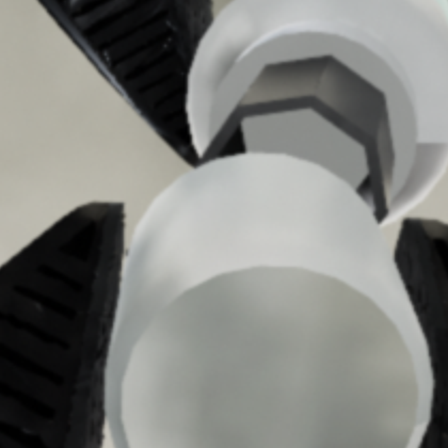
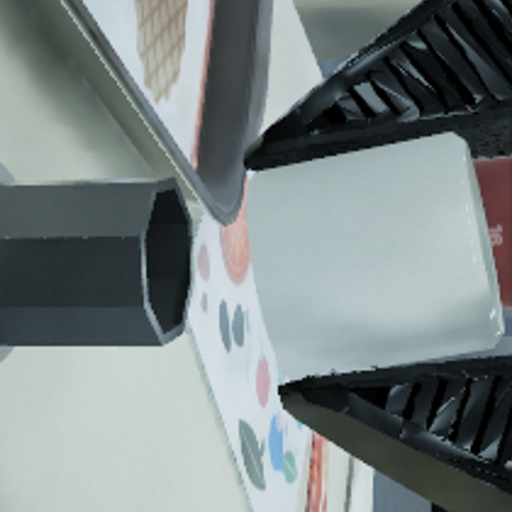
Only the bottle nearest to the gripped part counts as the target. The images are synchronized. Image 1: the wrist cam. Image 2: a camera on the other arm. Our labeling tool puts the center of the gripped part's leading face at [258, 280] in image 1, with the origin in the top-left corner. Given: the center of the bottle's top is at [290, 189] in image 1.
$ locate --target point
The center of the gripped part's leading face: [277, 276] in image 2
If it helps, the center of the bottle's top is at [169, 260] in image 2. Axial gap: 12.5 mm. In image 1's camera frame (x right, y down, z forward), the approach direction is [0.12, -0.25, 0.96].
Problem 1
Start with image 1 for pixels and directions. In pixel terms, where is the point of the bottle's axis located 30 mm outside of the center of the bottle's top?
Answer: [252, 288]
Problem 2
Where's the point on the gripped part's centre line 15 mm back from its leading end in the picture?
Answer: [264, 343]
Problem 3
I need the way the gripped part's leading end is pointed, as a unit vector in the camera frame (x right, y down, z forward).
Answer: [-0.05, -0.28, 0.96]
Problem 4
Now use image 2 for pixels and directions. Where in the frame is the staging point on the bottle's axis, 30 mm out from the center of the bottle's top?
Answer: [408, 257]
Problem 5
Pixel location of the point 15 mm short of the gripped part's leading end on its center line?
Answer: [393, 254]
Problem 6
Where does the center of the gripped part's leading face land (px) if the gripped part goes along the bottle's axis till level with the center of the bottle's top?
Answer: [184, 277]
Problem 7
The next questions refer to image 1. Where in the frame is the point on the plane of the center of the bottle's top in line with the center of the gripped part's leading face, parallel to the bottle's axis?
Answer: [273, 240]
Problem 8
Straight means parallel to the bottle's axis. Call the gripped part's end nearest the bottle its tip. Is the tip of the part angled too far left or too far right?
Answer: Too far left
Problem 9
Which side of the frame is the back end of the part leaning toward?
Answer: Right
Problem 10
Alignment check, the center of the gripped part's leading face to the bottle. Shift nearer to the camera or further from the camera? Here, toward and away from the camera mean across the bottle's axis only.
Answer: nearer
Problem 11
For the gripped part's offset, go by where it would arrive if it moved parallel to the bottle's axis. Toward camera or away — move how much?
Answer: 6.3 mm toward the camera.
